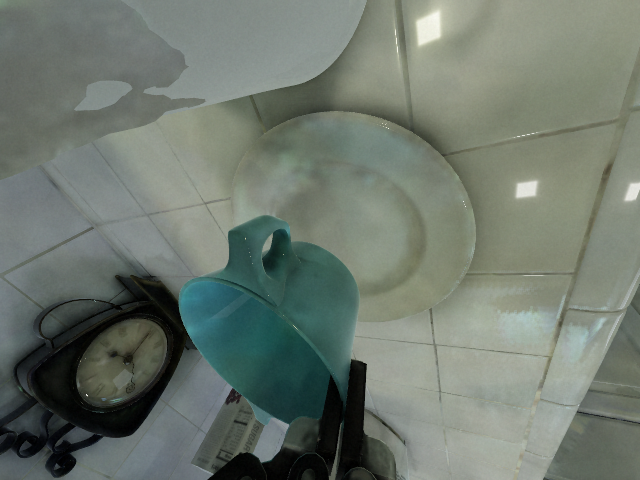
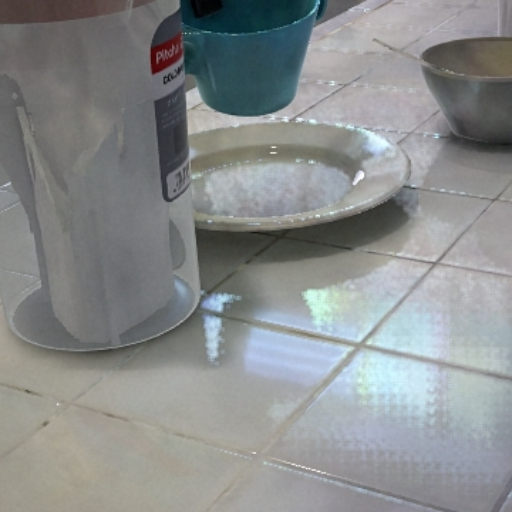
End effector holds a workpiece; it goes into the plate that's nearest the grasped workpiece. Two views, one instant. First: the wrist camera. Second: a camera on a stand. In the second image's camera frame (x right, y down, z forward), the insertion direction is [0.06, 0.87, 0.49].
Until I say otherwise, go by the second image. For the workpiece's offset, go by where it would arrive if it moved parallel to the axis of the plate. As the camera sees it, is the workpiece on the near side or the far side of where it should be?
the near side
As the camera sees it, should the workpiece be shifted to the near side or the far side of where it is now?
the far side
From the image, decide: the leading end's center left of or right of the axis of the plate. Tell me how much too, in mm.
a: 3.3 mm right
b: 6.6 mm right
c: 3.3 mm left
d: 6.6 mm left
d
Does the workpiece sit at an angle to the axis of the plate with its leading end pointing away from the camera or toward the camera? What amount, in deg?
away, 10 deg
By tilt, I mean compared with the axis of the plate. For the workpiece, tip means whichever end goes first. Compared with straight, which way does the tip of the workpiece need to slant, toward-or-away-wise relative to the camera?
Toward the camera
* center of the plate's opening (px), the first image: [336, 247]
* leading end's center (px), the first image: [313, 282]
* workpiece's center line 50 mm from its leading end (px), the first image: [269, 339]
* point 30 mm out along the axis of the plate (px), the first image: [326, 269]
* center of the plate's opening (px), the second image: [264, 166]
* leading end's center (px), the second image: [249, 95]
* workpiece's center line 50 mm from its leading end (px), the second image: [246, 24]
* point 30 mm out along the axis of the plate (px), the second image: [261, 126]
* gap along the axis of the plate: 55.1 mm
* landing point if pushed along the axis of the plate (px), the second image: [255, 171]
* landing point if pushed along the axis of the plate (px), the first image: [335, 237]
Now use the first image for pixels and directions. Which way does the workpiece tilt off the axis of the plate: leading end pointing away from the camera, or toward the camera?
away
